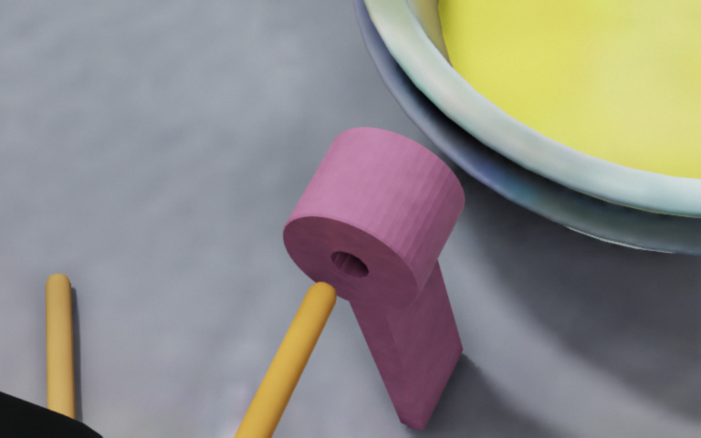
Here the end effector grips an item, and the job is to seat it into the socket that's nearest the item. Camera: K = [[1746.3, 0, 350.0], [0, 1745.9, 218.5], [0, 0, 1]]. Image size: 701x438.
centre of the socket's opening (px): [349, 264]
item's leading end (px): [324, 290]
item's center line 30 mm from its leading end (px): [272, 398]
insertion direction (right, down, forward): [0.42, -0.76, 0.49]
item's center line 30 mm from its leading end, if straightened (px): [262, 405]
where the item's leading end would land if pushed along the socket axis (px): [341, 259]
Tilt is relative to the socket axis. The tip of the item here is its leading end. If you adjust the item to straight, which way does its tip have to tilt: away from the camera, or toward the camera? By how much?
Toward the camera, 9 degrees
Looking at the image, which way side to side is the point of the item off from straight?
Left
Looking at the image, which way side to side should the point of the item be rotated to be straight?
Right
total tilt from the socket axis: 9°
